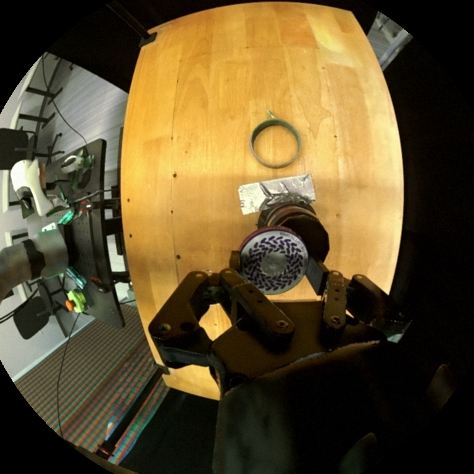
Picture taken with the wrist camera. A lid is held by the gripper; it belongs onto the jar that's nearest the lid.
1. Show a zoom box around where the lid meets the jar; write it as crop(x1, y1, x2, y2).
crop(190, 170, 360, 340)
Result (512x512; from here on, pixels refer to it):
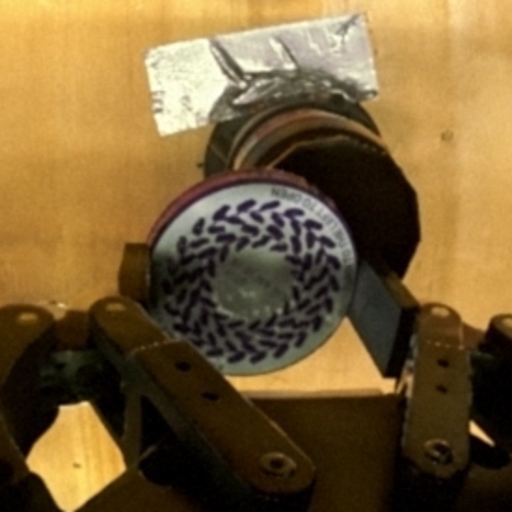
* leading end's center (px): (248,273)
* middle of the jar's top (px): (334,230)
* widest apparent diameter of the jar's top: 181 px
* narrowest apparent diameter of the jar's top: 172 px
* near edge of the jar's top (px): (311,141)
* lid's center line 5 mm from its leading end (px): (251,280)
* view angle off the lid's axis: 27 degrees
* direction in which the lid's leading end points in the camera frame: [0.02, -0.30, 0.95]
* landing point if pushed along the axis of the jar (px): (249,260)
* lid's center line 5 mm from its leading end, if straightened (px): (248,279)
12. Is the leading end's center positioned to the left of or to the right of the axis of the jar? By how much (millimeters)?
29.6 mm left
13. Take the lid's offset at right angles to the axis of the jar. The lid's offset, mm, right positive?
-29.6 mm
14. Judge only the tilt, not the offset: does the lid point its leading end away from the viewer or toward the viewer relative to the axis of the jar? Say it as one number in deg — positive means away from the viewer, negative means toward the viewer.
-9
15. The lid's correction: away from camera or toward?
Toward the camera.
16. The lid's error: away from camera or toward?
Away from the camera.
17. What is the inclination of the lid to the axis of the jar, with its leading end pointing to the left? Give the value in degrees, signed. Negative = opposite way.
8
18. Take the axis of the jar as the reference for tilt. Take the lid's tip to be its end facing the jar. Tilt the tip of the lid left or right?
Right
